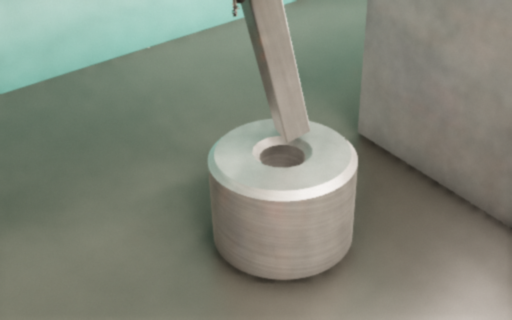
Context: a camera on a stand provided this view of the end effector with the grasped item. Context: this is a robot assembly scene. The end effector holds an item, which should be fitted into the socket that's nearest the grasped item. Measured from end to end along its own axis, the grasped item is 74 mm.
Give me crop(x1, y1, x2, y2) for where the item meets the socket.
crop(210, 20, 390, 200)
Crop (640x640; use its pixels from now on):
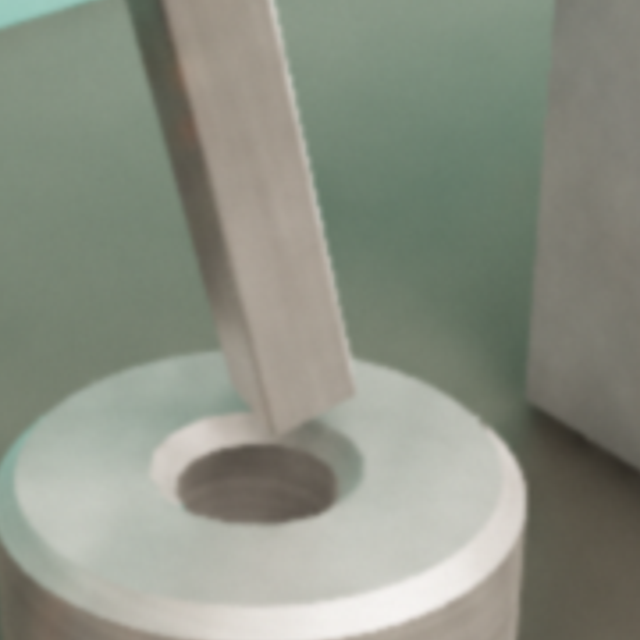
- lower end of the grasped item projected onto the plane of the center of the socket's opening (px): (294, 455)
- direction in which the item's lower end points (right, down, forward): [0.21, 0.65, 0.73]

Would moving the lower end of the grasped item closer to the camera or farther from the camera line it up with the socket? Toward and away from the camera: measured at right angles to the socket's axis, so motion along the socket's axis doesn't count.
closer
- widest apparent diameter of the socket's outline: 200 px
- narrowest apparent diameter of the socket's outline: 104 px
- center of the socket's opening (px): (257, 466)
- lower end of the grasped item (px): (294, 391)

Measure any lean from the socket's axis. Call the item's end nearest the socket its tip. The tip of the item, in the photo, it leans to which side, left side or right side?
right

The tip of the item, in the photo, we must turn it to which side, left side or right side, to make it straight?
left
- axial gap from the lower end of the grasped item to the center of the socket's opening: 6.0 mm
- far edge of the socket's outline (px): (258, 415)

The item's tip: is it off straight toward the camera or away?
Away, by 16°.

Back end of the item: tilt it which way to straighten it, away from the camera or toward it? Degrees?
Away from the camera, 16°
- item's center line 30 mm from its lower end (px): (223, 104)
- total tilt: 19°
